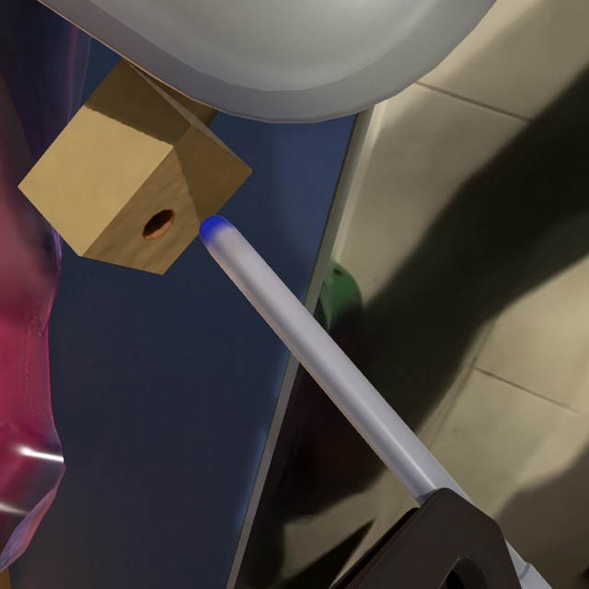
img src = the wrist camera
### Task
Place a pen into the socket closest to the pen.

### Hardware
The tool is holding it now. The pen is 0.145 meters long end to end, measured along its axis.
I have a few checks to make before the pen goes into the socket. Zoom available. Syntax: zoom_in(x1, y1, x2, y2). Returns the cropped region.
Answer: zoom_in(80, 150, 310, 380)
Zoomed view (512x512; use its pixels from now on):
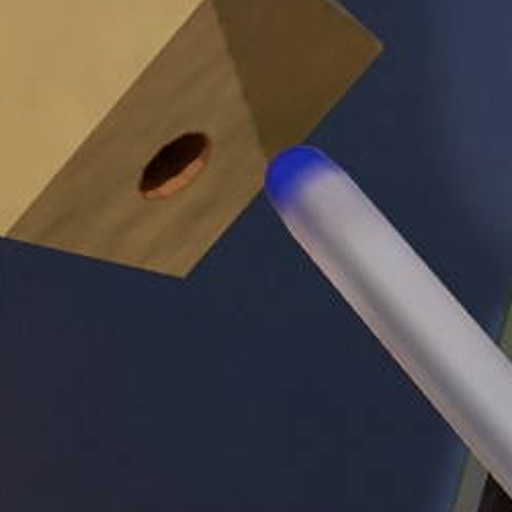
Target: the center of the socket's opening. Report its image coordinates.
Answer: (175, 166)
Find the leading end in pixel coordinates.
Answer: (284, 163)
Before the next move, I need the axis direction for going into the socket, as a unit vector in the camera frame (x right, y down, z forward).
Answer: [-0.68, -0.68, 0.27]
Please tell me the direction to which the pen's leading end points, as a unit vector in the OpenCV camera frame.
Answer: [-0.63, -0.73, 0.27]
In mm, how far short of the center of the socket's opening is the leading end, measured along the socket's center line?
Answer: 9.0 mm
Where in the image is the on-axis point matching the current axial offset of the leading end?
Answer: (226, 218)
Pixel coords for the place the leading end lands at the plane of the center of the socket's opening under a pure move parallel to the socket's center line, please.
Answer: (233, 111)
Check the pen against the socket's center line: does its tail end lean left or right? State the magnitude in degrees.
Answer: Left, 4°
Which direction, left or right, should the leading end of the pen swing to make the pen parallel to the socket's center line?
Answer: Left
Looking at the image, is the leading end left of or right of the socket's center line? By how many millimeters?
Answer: Right, 8.9 mm
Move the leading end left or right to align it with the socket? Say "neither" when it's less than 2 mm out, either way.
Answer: Left
